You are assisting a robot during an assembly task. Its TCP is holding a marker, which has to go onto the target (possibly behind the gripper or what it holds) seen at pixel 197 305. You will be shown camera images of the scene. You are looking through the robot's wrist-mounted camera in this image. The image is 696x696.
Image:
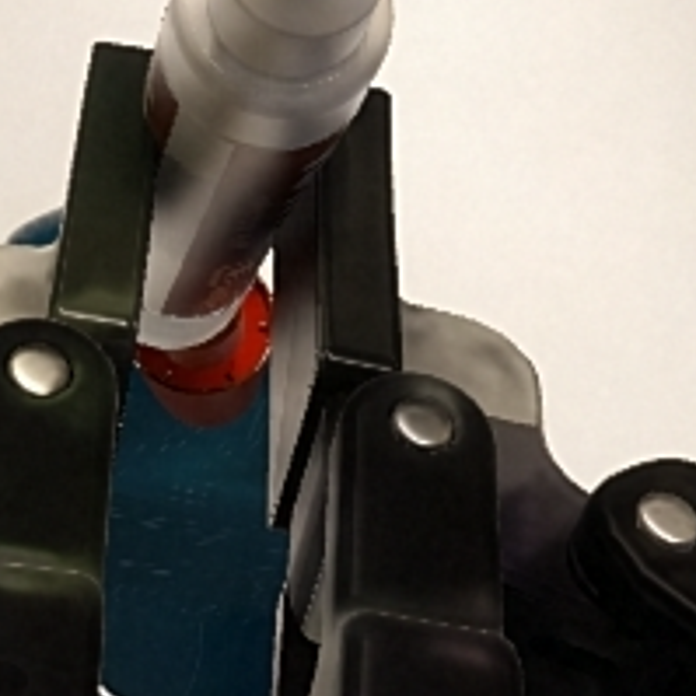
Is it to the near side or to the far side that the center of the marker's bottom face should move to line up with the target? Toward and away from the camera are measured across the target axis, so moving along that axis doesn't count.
near side
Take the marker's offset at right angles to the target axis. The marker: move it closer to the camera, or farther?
Closer
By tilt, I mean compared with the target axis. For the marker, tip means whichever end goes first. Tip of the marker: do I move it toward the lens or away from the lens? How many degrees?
Toward the lens, 9°
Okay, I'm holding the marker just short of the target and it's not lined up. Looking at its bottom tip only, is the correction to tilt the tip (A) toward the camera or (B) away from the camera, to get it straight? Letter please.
A
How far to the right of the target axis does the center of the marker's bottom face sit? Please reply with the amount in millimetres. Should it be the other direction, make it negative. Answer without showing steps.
-2.9
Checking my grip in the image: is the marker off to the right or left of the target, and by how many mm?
Left, 2.9 mm
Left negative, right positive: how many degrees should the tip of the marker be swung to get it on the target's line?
8°
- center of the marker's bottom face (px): (169, 275)
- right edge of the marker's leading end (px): (243, 266)
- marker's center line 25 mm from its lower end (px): (192, 222)
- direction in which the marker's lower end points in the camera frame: [-0.10, 0.25, 0.96]
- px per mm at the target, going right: 8.3
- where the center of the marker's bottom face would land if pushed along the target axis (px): (170, 281)
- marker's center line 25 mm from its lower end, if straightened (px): (156, 193)
